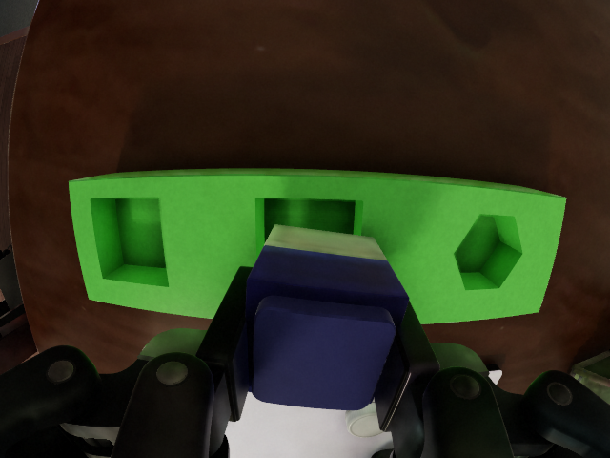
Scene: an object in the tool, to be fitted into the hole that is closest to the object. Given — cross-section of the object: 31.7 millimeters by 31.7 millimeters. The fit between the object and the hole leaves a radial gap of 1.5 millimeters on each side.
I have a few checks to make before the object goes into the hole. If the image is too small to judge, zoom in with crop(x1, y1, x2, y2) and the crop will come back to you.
crop(170, 160, 430, 420)
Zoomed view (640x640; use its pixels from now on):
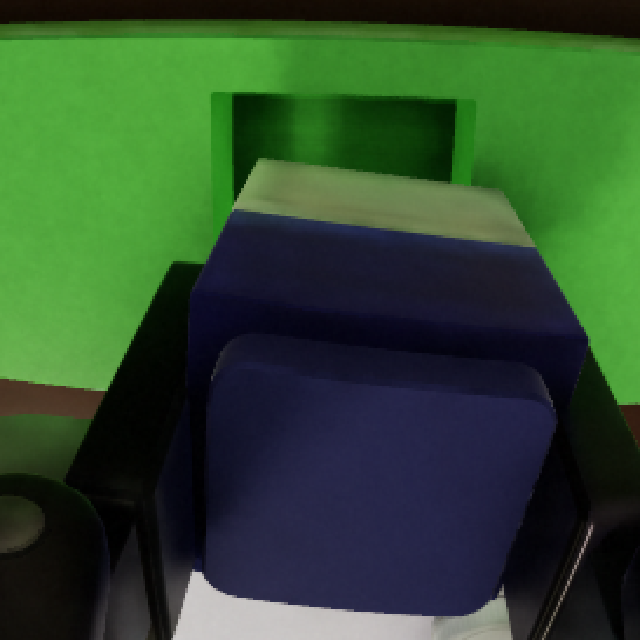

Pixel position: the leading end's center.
(364, 285)

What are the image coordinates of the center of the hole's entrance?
(339, 223)

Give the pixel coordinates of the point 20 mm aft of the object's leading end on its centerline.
(365, 364)

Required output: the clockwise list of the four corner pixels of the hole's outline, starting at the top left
(210, 91), (476, 99), (456, 339), (216, 331)

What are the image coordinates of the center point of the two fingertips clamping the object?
(361, 349)

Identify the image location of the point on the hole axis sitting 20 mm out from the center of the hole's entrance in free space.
(336, 283)

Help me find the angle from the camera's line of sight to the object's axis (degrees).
25

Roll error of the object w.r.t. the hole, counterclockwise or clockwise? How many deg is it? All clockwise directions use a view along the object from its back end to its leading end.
6° clockwise

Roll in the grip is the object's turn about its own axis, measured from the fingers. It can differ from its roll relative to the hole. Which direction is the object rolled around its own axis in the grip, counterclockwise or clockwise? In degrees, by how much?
3° clockwise

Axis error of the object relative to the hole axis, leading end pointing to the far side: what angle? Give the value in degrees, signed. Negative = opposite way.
-1

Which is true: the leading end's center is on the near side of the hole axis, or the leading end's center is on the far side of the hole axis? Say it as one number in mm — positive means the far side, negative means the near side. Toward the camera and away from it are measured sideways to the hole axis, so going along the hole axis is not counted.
7.8

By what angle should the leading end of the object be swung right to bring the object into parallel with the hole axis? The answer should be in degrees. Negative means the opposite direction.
0

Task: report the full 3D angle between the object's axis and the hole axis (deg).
1
